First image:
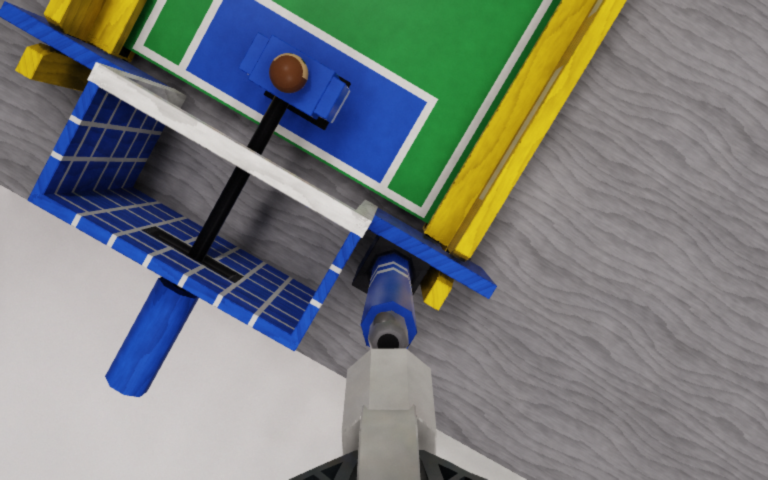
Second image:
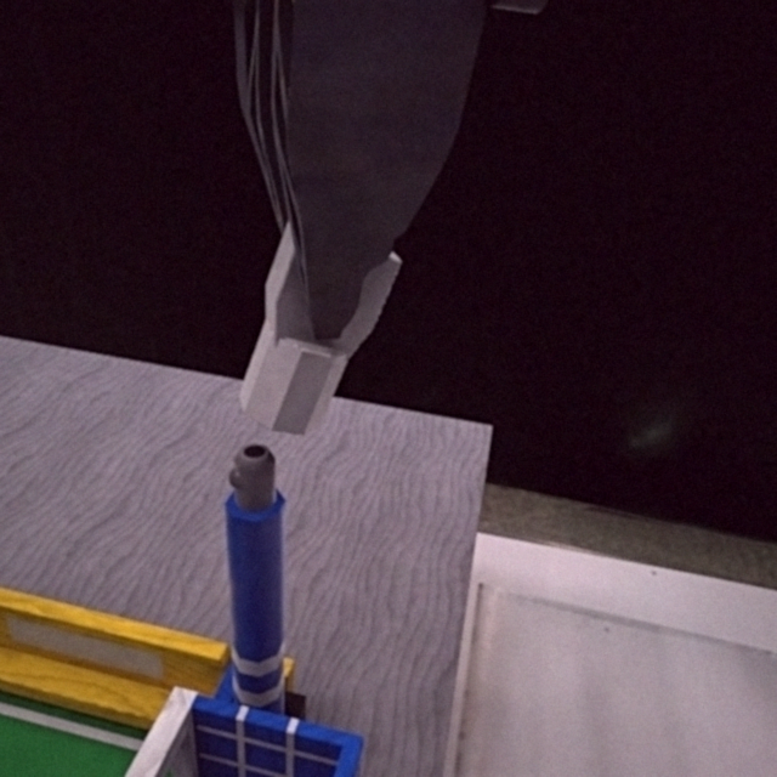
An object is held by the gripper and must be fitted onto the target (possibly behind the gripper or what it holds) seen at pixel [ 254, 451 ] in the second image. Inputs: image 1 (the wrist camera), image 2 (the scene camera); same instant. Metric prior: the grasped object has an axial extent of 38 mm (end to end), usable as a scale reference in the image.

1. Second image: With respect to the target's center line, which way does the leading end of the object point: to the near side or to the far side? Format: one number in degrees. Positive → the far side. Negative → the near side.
-4
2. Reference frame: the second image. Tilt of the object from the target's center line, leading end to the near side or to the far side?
Near side
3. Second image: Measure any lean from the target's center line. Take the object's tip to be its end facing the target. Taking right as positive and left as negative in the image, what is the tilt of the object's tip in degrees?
-19°
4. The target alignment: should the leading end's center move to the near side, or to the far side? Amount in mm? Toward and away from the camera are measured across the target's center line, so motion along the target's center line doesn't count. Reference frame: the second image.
1.1 mm to the near side
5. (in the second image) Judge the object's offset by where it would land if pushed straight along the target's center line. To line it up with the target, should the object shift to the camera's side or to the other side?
the camera's side
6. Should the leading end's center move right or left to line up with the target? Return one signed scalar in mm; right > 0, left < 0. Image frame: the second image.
-5.0
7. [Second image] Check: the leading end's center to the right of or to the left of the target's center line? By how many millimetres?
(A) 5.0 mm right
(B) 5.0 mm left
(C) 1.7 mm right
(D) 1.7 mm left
A
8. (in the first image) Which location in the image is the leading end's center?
[389, 382]
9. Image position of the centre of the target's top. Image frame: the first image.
[388, 344]
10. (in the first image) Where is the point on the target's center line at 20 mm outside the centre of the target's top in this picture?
[386, 374]
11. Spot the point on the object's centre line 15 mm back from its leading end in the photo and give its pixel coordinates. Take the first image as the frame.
[389, 435]
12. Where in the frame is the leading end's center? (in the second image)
[279, 412]
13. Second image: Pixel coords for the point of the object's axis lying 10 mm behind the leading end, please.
[295, 369]
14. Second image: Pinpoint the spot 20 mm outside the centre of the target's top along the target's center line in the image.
[253, 366]
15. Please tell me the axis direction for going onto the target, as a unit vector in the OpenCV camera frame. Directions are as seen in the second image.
[-0.08, 0.86, 0.51]
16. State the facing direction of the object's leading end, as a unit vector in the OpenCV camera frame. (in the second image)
[-0.38, 0.85, 0.37]
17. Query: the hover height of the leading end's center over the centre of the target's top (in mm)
8.8
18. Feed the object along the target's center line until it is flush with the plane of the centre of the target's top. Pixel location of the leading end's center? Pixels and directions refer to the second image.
[279, 447]
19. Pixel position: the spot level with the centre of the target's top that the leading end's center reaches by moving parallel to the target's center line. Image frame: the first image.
[389, 368]
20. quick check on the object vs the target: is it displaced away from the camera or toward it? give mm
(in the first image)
away from the camera, 5.1 mm
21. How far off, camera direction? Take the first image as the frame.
5.1 mm too far from the camera.
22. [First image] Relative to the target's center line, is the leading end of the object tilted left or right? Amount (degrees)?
1° left
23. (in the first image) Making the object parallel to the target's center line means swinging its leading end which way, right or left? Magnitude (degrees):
1° right
